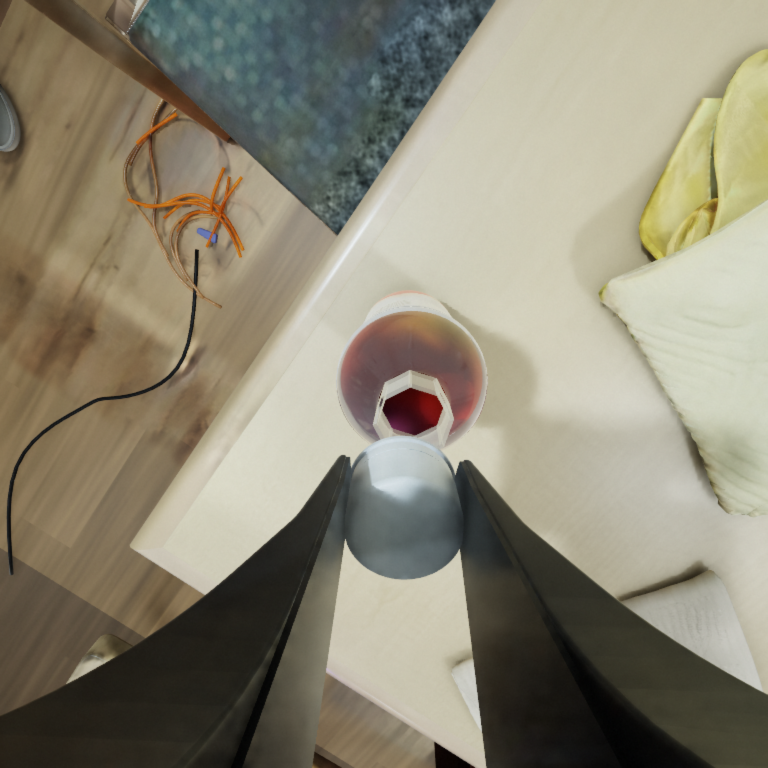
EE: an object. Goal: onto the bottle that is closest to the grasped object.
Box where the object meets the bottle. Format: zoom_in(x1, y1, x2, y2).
zoom_in(340, 390, 570, 620)
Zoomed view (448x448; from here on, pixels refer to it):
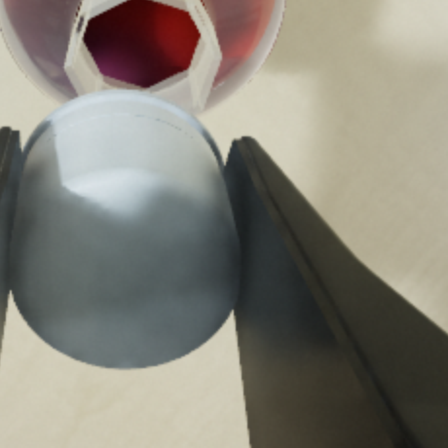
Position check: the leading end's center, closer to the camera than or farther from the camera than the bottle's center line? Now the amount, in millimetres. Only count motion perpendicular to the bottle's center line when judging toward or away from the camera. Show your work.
Leading end at (120, 183), bottle at (142, 62)
Gap along the axis ≈ 16.0 mm
Pushed straight on, it lands at (121, 142)
Its miss has a component of 79.9 px farther from the camera
Scale that way ≈ 5.67 px/mm
Offset = 79.9 / 5.67 = 14.1 mm
So: farther, 14.1 mm
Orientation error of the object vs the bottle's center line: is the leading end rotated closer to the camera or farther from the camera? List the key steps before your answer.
Leading end at (120, 183)
20 mm back along its center line: (122, 262)
If it were straight, that would be at (118, 249)
The difference has a component of 13.9 px farther from the camera
At about 6.89 px/mm, that's 13.9 / 6.89 = 2.0 mm
Its rear end leans asin(2.0 / 20) = 6° that way, so its leading end points closer to the camera
So: closer
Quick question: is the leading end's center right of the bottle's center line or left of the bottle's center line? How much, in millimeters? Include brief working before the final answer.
Leading end at (120, 183), bottle at (142, 62)
Gap along the axis ≈ 16.0 mm
Pushed straight on, it lands at (121, 142)
Its miss has a component of 20.4 px left
Scale that way ≈ 6.0 px/mm
Offset = 20.4 / 6.0 = 3.4 mm
So: left, 3.4 mm
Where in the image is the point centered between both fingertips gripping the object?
(116, 148)
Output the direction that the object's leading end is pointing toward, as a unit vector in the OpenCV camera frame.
[0.02, -0.33, 0.94]
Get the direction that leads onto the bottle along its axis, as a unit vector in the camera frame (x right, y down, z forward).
[0.05, -0.23, 0.97]
